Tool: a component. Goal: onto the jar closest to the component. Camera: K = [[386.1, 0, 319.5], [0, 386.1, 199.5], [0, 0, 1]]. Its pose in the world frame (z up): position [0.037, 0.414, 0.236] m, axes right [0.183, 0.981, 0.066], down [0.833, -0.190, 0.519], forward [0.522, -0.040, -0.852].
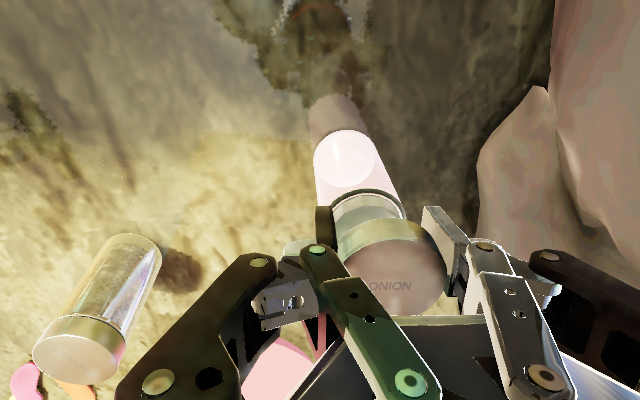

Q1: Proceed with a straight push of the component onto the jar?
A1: No. Move the component 4 mm left and 10 mm farther from the camera. Then guide it straight on.
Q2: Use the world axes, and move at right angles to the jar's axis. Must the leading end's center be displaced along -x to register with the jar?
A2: no
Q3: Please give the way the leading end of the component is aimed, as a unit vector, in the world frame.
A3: [0.01, 0.02, -1.00]
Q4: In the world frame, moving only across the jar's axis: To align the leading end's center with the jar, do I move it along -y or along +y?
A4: -y
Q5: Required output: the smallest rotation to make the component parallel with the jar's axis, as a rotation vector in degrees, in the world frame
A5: [-1, 1, 0]
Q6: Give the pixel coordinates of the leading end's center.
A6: (383, 262)
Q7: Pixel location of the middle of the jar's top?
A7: (367, 238)
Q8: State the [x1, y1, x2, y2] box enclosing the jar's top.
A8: [328, 205, 405, 267]
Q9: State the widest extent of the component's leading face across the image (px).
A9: 110
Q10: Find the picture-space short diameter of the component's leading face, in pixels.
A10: 83
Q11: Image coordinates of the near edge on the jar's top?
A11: (357, 207)
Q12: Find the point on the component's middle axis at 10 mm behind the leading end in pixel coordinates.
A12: (388, 280)
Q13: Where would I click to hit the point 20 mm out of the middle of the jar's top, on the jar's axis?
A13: (375, 266)
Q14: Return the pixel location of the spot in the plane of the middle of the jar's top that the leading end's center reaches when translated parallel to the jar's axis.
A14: (369, 220)
